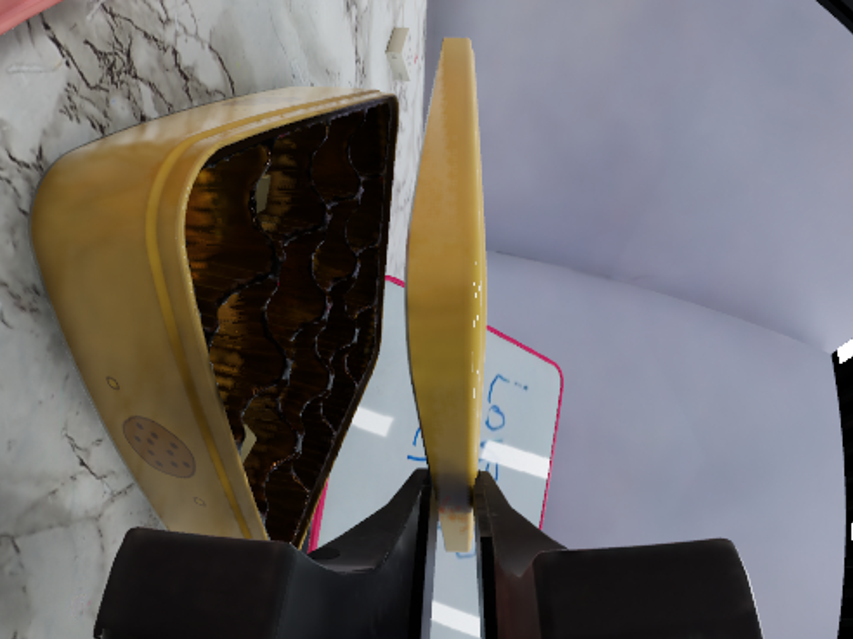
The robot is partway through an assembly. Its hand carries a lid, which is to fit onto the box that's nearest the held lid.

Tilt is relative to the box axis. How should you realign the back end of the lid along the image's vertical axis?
Tilt it down
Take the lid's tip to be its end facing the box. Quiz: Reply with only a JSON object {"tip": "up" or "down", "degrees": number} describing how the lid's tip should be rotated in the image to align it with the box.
{"tip": "up", "degrees": 11}
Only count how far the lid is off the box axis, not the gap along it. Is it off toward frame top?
Yes
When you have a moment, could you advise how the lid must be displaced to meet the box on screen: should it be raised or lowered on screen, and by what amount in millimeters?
Lowered, 14.7 mm
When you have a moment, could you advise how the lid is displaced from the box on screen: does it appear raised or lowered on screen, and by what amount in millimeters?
Raised, 14.7 mm
